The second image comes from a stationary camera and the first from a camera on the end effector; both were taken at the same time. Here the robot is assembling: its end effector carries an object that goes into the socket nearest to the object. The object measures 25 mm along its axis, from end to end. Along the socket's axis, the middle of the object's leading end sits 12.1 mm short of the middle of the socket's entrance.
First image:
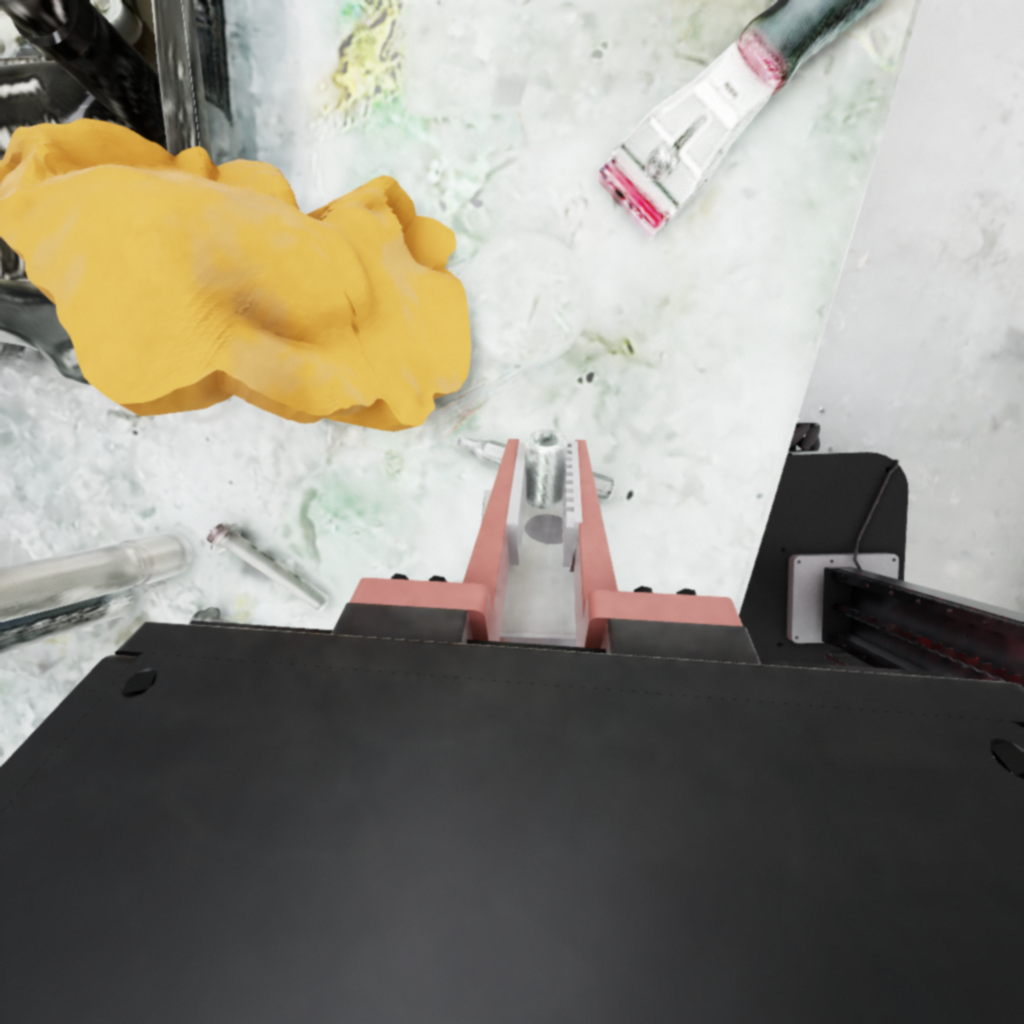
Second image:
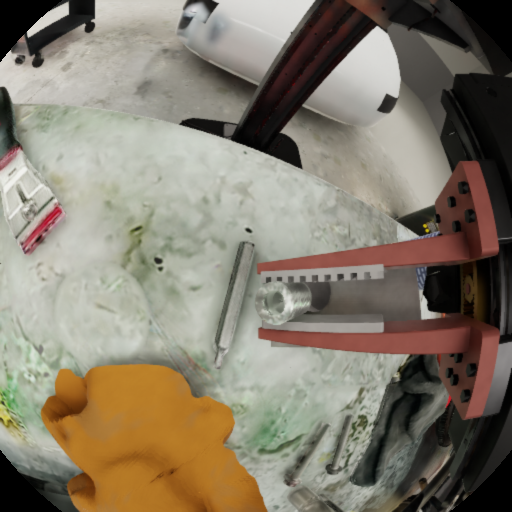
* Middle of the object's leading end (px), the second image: (297, 298)
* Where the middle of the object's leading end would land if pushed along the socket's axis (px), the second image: (308, 298)
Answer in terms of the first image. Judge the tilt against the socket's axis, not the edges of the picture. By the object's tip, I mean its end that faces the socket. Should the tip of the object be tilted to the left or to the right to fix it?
The tip should be tilted to the left.
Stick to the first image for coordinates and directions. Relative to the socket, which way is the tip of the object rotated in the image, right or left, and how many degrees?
Right, 4.9 degrees
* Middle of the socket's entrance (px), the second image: (313, 291)
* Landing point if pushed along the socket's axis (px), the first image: (541, 524)
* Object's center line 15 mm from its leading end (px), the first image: (545, 465)
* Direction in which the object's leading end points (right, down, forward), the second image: [0.46, 0.11, 0.88]
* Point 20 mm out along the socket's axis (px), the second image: (295, 289)
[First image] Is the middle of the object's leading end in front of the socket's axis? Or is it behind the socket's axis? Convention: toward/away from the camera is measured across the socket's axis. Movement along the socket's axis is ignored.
Behind
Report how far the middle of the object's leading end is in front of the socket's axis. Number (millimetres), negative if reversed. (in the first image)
-2.4
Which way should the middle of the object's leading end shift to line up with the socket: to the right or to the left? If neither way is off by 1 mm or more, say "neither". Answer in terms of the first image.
Right
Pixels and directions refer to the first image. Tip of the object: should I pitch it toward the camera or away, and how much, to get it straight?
Toward, 7.7°
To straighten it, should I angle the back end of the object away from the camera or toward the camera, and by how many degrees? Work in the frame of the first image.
Away from the camera, 7.7 degrees
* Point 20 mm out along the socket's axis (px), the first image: (556, 485)
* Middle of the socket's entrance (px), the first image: (549, 529)
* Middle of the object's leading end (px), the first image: (544, 498)
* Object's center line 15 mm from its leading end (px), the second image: (285, 300)
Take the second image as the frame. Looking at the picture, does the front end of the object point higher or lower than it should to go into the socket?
higher
